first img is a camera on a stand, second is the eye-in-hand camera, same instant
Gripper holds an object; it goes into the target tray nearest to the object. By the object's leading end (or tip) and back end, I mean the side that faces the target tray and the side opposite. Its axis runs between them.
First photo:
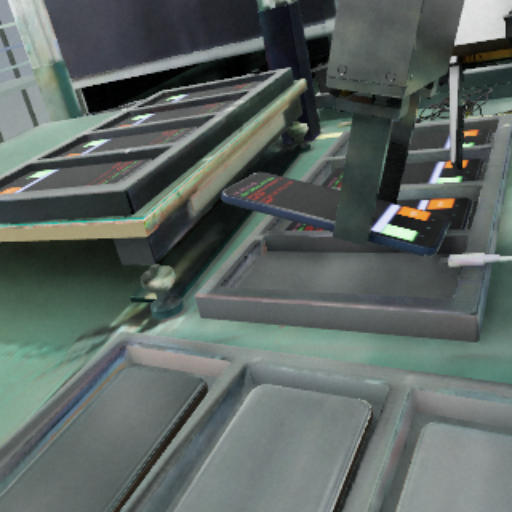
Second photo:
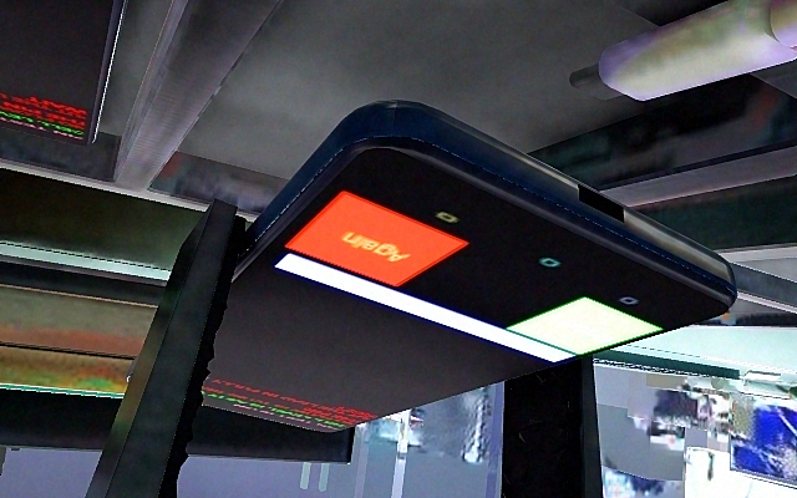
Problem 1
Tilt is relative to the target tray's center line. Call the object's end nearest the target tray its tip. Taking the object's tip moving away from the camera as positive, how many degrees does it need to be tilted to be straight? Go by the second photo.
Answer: -18°
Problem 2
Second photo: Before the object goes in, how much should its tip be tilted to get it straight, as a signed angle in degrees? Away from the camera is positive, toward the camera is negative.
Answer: -18°
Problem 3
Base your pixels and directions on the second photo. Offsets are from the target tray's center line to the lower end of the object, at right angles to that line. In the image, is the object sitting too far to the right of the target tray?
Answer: No
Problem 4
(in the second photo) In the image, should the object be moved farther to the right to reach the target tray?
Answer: Yes
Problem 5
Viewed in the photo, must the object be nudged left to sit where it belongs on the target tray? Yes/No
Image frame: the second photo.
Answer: No
